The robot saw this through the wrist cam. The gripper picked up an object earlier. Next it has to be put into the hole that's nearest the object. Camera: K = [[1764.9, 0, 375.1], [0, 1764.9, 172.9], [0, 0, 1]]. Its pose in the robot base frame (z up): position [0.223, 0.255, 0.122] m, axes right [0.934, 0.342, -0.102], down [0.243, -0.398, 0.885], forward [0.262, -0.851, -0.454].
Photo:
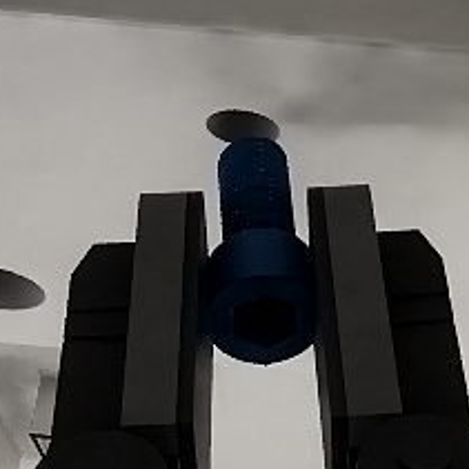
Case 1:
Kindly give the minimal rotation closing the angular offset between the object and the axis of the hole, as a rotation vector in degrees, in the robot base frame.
[28, -2, 0]

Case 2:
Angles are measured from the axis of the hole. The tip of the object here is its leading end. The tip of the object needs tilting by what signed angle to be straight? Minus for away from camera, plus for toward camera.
+27.5°

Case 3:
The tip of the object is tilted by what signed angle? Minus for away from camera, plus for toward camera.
-27.5°

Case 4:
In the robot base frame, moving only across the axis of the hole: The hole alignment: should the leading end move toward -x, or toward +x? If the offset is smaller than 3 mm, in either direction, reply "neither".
neither

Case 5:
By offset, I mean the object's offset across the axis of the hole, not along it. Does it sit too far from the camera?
No.

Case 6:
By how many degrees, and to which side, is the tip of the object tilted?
7.6° to the left

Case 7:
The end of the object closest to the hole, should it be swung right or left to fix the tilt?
It should be swung right.
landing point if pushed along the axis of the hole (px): [259, 113]

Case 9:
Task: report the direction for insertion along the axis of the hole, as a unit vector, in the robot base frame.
[0.00, 0.00, -1.00]
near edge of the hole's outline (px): [245, 111]
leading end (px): [252, 161]
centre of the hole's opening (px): [243, 129]
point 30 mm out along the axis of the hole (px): [207, 356]

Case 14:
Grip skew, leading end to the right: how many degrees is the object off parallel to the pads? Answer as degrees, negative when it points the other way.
-1.8

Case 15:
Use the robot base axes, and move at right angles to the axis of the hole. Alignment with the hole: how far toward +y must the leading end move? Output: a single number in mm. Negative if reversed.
-5.0

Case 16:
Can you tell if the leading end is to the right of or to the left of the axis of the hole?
right

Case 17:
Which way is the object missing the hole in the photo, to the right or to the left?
It's missing it to the right.
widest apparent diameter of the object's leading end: 70 px
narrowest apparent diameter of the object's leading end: 56 px
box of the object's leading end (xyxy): [217, 133, 287, 189]
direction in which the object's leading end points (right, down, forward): [-0.10, -0.60, 0.80]
